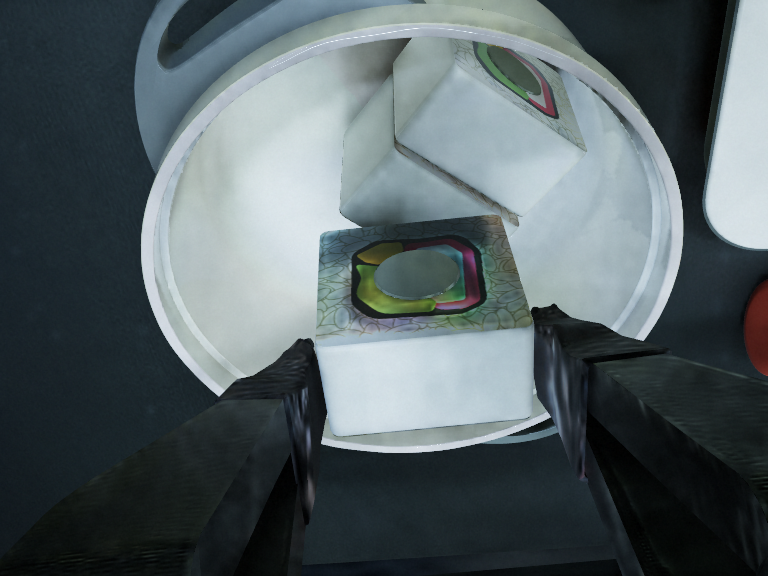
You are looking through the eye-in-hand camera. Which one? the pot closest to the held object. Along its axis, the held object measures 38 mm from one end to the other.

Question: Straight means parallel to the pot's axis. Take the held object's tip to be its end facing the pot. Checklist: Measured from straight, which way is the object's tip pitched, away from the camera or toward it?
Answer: The tip is pitched 5° away from the camera.
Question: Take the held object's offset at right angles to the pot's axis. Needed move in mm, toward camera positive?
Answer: -6.9 mm
